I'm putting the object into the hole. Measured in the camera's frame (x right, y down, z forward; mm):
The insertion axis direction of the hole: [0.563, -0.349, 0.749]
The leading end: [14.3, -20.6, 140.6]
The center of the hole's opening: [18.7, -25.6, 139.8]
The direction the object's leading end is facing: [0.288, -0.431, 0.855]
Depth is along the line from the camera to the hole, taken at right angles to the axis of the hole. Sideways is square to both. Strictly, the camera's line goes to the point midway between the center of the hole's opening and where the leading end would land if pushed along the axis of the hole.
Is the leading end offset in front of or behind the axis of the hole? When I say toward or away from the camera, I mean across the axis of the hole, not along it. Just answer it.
Behind

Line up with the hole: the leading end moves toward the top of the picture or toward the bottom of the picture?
Up

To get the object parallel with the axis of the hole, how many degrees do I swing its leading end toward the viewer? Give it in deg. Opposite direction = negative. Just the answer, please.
+14

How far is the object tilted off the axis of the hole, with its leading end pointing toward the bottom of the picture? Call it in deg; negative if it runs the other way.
-10
